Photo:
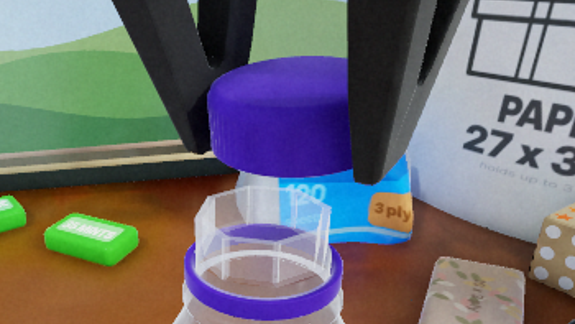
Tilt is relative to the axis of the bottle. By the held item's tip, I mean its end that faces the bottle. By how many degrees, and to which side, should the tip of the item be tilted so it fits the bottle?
2° to the left
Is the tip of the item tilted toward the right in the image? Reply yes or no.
yes
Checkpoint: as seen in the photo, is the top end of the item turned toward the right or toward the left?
left
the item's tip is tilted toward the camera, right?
no
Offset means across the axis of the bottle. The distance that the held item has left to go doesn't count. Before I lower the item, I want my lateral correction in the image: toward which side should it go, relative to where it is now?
The left.
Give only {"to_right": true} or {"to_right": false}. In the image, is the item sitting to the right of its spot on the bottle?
{"to_right": true}
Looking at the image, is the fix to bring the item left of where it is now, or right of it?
The fix is to bring it left.
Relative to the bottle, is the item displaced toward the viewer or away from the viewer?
Away from the viewer
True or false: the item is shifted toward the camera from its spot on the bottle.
False
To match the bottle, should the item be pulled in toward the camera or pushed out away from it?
Pulled in
